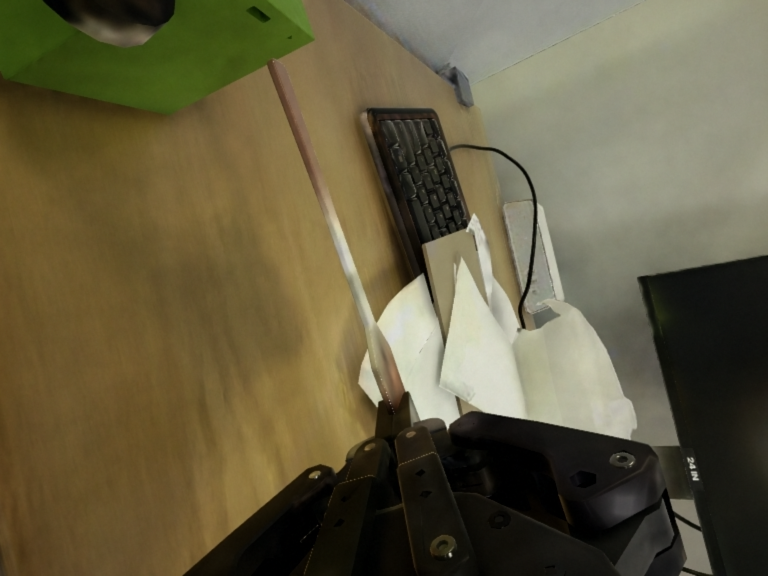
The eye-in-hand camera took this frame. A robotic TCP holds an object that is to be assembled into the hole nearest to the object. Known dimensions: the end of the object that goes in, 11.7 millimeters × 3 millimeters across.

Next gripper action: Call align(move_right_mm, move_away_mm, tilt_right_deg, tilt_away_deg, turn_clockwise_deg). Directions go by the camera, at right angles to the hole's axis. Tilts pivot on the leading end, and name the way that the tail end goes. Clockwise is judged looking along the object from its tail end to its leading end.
align(0.2, -3.3, 0, -1, -1)
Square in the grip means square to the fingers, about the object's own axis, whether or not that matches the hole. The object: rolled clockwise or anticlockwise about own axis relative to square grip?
Anticlockwise
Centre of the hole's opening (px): (258, 14)
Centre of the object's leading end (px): (275, 61)
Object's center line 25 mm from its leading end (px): (299, 129)
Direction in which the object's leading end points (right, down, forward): [-0.33, -0.93, -0.15]
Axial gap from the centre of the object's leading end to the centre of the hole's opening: 14.9 mm
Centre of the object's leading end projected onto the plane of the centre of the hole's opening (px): (259, 19)
